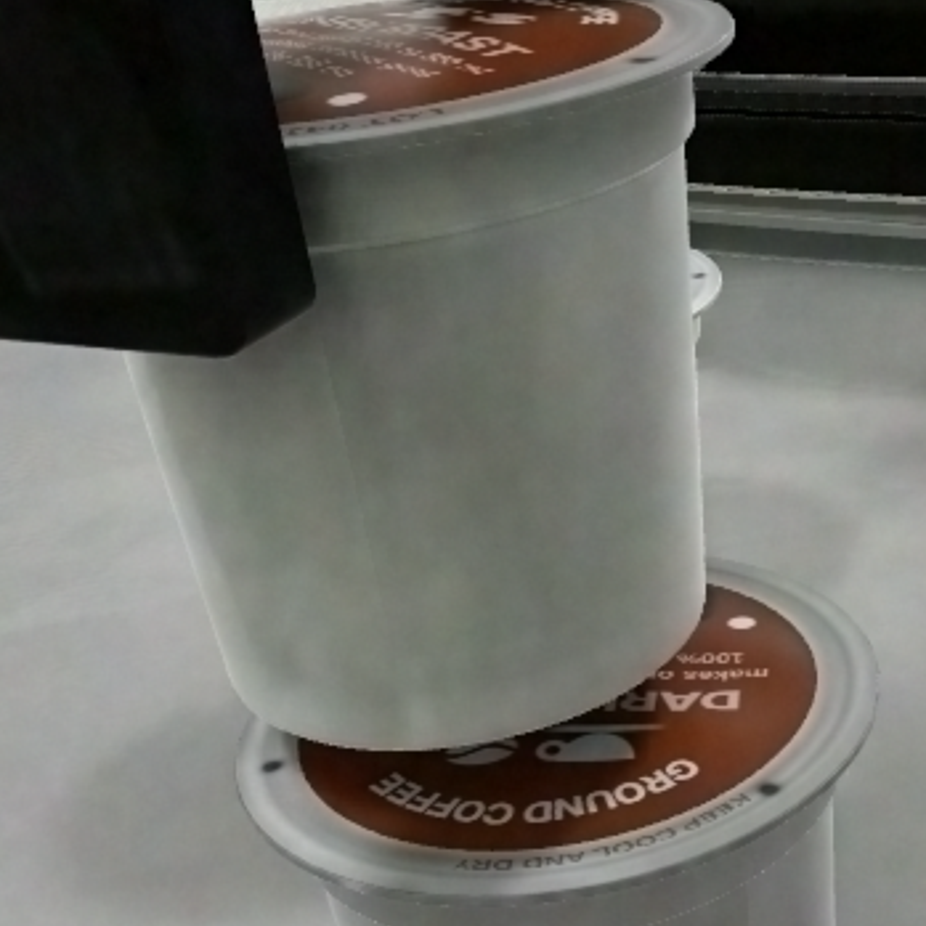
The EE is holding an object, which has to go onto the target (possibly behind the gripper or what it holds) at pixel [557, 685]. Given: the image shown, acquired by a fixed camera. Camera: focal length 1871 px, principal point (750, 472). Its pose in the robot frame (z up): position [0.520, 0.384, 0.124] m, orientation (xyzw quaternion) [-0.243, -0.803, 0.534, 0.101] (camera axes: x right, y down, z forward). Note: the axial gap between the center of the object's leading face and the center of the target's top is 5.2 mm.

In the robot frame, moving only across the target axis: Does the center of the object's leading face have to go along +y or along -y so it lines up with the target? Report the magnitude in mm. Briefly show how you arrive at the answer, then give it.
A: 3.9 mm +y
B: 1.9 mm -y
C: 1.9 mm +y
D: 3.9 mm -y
Move right ≈ 5.8 mm, along [-0.95, 0.32, 0.00]
Move to the far side ≈ -2.2 mm, along [-0.32, -0.95, 0.00]
y: 5.8 × 0.32 + -2.2 × -0.95 = 3.9 mm
Answer: A
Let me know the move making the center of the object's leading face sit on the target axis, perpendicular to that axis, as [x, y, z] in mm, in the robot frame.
[-4.8, 4.0, 0.0]
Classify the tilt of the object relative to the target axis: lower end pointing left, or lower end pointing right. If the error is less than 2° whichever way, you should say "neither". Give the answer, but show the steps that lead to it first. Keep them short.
Lower end at (471, 628)
30 mm back along its center line: (404, 261)
If it were straight, that would be at (405, 262)
The difference has a component of 0.3 px left
At about 14.13 px/mm, that's 0.3 / 14.13 = 0.0 mm
Its rear end leans asin(0.0 / 30) = 0° that way
Answer: neither
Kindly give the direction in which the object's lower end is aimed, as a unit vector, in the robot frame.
[0.00, 0.01, -1.00]
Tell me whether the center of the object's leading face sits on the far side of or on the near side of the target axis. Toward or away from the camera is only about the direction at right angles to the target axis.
Far side
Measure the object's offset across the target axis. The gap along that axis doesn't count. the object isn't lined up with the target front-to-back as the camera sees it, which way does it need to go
forward, toward the camera
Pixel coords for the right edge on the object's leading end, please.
(704, 586)
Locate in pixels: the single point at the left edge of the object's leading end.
(231, 672)
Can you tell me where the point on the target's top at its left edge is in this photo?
(275, 738)
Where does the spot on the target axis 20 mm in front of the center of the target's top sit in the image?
(519, 454)
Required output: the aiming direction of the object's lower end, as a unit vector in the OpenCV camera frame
[0.10, 0.91, 0.40]
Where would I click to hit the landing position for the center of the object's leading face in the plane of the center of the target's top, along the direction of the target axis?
(482, 685)
